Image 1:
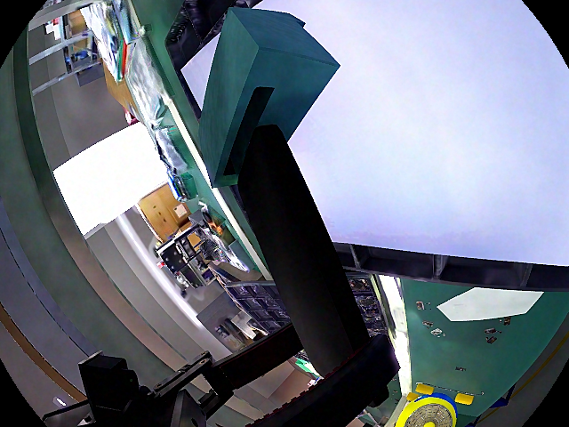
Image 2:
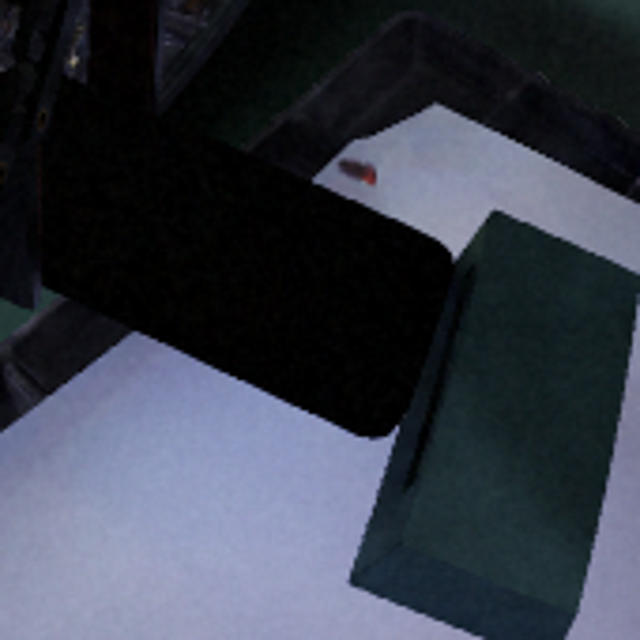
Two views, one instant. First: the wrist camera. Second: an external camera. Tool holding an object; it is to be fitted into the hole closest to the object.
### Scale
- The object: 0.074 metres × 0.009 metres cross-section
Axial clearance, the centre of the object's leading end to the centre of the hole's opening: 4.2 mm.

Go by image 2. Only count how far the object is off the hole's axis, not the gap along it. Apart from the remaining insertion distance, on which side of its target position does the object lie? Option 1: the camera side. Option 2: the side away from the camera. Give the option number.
2
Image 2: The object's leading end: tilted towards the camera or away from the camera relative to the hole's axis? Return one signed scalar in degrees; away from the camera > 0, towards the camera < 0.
-4
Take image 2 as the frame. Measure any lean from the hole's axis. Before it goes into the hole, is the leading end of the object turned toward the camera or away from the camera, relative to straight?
toward
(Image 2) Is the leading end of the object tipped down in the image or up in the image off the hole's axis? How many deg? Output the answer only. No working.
Down, 2 degrees
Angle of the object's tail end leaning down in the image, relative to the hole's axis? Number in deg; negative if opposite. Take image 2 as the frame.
-2
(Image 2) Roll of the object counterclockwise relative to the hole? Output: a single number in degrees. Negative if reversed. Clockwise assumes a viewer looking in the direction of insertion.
7
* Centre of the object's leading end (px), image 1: [249, 156]
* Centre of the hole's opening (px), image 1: [242, 139]
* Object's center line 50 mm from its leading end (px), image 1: [281, 234]
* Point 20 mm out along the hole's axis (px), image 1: [253, 168]
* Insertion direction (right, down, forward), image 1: [-0.37, -0.90, 0.24]
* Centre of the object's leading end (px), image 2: [430, 344]
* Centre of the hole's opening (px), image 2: [441, 373]
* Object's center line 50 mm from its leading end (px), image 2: [279, 274]
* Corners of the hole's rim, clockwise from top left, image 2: [475, 260], [413, 484], [401, 495], [463, 276]
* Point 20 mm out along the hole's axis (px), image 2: [379, 346]
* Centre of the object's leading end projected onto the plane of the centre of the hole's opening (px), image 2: [442, 349]
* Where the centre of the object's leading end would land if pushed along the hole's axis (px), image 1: [247, 151]
